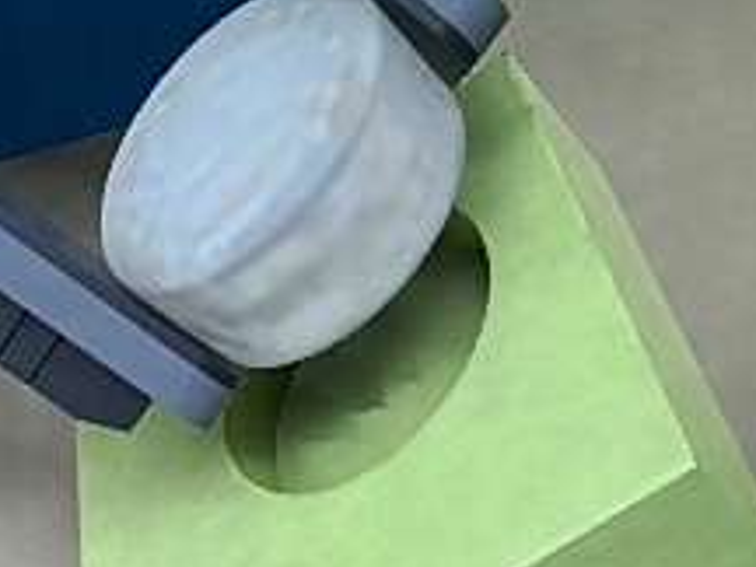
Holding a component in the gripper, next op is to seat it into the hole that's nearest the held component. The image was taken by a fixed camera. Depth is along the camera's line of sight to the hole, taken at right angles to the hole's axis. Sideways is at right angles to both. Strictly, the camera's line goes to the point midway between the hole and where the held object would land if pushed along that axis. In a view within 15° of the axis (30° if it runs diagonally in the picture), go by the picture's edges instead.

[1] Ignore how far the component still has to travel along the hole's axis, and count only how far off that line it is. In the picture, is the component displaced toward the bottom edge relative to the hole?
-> No
